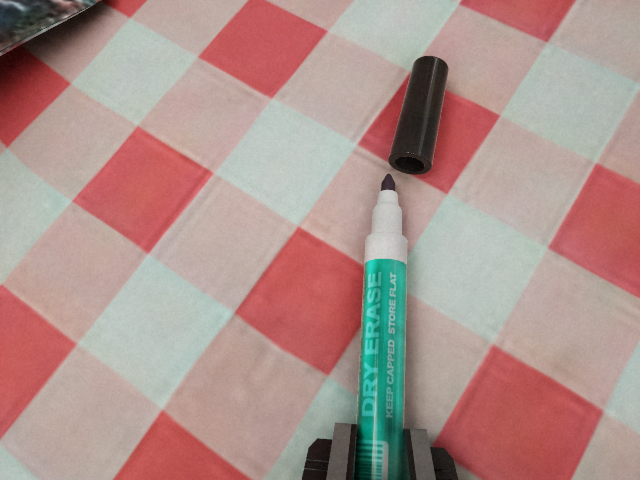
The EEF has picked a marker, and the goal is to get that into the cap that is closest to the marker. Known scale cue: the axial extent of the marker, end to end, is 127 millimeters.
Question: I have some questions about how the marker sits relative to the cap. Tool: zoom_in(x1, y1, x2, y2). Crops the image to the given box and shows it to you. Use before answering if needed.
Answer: zoom_in(320, 120, 450, 250)
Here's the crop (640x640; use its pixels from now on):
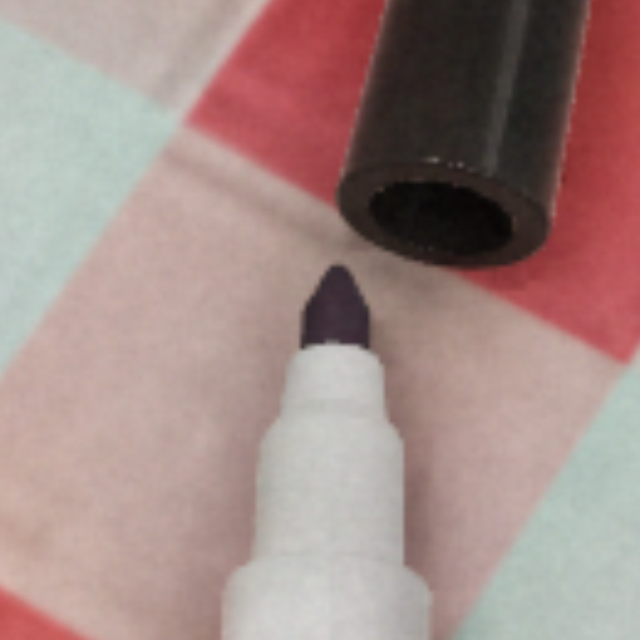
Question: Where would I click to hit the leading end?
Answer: (338, 267)
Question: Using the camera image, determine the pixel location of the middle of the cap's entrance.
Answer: (440, 218)
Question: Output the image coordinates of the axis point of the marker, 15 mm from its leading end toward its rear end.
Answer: (332, 446)
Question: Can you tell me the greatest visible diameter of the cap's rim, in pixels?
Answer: 145
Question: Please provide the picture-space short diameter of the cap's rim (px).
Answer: 68
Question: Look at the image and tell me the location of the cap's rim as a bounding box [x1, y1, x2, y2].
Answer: [369, 181, 513, 254]
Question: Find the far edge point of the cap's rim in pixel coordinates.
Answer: (432, 251)
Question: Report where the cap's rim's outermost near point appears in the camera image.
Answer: (449, 184)
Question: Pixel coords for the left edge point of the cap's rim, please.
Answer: (369, 204)
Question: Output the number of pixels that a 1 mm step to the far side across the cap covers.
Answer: 6.3
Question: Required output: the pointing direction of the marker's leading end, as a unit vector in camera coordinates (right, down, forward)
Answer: [0.08, -0.92, 0.38]
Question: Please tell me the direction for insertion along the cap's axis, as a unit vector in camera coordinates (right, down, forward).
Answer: [0.24, -0.92, 0.31]
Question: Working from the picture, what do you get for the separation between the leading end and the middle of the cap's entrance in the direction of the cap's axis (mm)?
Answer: 5.4
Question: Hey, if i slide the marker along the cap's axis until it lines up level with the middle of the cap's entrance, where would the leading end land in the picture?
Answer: (352, 204)
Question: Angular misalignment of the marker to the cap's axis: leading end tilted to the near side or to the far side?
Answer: Far side
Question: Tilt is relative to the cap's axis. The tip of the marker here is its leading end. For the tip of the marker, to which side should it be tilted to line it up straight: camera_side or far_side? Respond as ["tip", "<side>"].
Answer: ["tip", "camera_side"]
